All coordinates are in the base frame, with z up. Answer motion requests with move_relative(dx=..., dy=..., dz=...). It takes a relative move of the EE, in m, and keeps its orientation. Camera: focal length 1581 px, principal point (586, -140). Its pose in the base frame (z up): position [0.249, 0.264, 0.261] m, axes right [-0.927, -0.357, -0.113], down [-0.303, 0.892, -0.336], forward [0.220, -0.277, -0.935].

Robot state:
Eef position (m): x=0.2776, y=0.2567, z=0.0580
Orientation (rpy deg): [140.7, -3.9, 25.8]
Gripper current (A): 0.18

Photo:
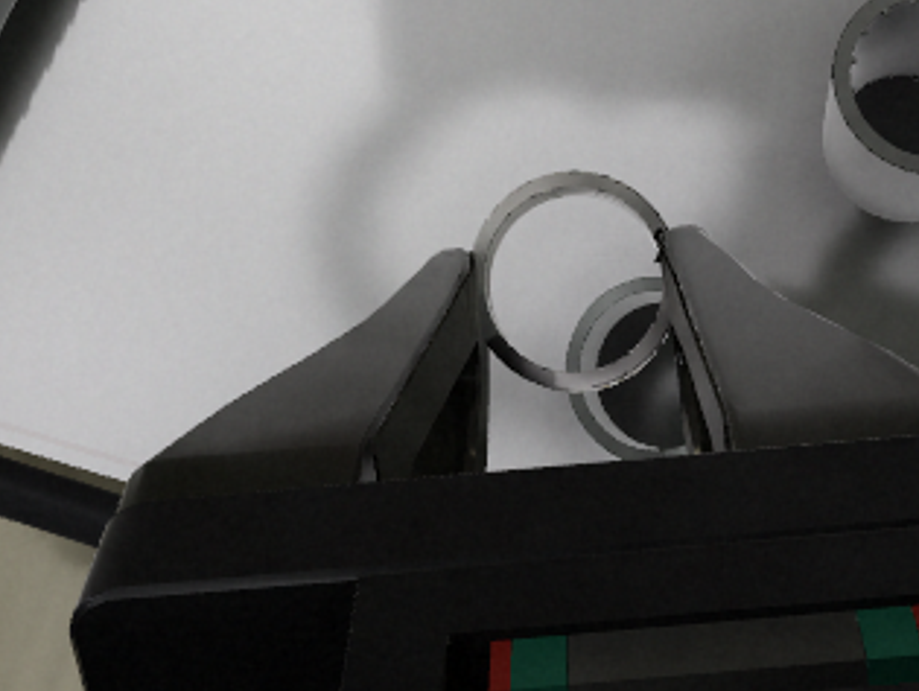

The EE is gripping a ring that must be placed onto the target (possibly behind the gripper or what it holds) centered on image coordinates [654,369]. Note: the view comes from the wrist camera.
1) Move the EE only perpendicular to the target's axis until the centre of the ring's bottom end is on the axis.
move_relative(dx=-0.0104, dy=0.0061, dz=0.0000)
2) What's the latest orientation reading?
[140.7, -3.9, 25.8]
